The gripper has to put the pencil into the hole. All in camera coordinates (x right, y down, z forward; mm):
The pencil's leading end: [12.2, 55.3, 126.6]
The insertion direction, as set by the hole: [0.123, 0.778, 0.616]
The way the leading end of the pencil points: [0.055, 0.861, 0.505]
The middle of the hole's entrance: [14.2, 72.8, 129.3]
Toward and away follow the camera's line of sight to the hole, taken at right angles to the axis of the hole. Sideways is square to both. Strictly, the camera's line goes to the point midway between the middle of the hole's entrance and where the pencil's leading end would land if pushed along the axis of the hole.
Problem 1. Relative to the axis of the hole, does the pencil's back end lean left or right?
right
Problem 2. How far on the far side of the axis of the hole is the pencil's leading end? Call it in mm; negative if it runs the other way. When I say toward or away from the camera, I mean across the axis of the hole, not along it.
9
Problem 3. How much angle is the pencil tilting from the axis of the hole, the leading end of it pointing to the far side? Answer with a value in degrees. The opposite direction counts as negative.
-8
